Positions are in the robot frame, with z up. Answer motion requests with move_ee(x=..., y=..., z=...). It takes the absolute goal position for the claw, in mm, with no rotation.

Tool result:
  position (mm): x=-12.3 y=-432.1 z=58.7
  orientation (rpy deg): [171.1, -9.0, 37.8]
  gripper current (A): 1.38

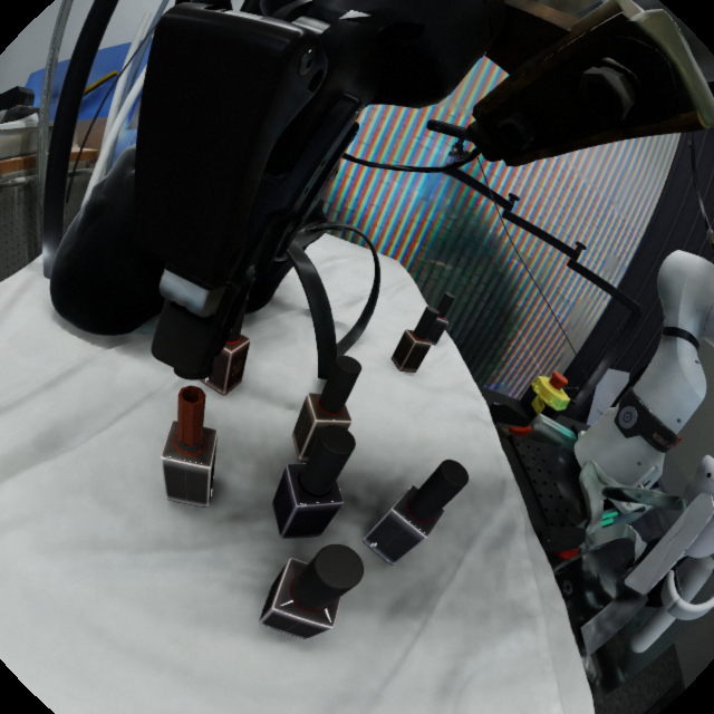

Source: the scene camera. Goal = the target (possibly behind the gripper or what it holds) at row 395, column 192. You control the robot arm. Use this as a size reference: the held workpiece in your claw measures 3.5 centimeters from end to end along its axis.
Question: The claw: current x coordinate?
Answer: -12.3 mm

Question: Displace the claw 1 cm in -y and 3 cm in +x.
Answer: move_ee(x=17.7, y=-442.1, z=58.7)

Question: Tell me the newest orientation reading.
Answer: [171.1, -9.0, 37.8]
